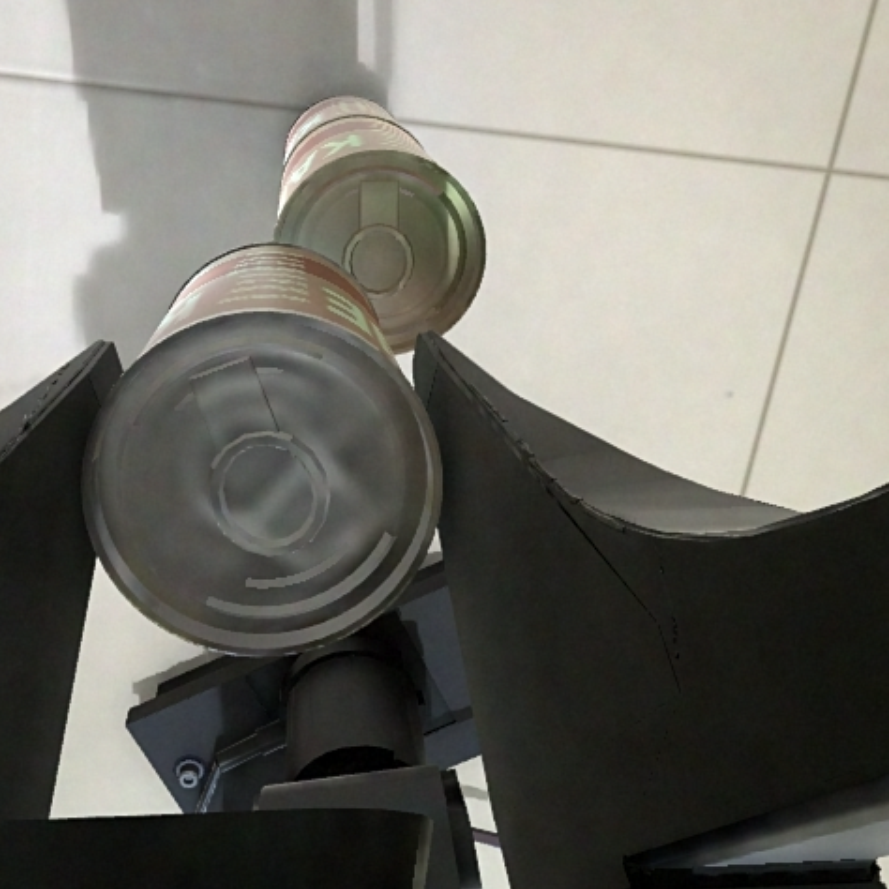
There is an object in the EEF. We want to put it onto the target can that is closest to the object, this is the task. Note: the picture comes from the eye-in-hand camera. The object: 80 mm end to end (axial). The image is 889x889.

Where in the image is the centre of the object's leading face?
(272, 350)
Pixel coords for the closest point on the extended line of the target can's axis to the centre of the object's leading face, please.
(383, 268)
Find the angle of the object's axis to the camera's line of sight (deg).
14.6
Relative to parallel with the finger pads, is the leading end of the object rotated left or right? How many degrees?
0.0°
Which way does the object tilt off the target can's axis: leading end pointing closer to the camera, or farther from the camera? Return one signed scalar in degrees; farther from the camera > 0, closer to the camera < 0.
+7.4
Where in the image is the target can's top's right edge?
(487, 247)
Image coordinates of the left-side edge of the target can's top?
(271, 266)
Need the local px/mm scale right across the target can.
4.0
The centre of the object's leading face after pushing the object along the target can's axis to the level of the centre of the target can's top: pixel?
(273, 336)
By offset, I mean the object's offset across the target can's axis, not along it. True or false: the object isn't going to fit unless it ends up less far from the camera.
True
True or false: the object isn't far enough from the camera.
False
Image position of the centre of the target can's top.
(379, 257)
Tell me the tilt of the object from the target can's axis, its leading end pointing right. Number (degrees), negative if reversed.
-1.4
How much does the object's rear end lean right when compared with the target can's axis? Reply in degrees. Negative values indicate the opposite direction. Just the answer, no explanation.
+1.4
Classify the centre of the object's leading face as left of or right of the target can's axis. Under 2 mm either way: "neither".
Left
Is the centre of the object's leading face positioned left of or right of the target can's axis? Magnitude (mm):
28 mm left
